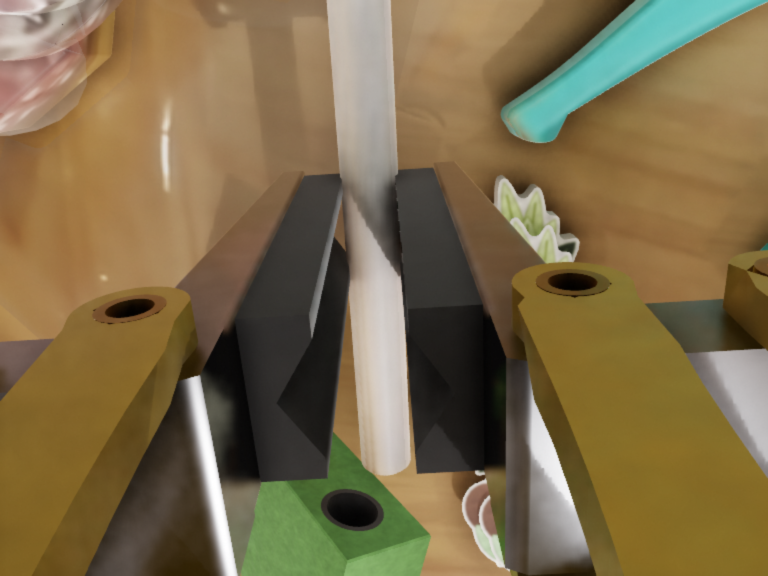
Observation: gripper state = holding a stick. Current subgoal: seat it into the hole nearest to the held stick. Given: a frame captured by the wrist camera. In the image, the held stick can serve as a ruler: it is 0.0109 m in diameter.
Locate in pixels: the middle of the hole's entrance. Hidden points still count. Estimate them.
(352, 509)
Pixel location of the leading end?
(386, 462)
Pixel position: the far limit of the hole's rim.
(356, 493)
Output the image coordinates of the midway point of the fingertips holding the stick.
(372, 224)
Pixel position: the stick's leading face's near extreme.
(383, 477)
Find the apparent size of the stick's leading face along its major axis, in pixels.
49 px
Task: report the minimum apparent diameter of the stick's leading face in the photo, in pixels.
29 px
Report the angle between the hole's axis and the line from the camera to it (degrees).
53.5 degrees
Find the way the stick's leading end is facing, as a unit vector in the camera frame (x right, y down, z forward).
[0.05, 0.93, 0.36]
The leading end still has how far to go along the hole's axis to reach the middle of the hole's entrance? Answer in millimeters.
12 mm
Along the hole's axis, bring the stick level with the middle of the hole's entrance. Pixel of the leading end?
(375, 504)
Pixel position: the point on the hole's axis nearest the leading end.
(362, 465)
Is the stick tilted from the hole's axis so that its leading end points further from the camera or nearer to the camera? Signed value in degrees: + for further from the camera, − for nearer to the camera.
4.7
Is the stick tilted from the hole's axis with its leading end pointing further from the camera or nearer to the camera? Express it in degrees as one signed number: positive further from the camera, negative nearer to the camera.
4.7
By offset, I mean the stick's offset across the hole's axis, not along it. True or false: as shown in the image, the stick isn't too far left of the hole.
True
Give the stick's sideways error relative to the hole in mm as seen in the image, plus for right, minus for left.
+5 mm
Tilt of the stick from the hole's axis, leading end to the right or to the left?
Right
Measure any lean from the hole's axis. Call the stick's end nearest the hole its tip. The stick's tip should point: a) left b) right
a
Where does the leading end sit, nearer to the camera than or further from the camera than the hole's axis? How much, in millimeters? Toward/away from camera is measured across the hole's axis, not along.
Further, 4 mm
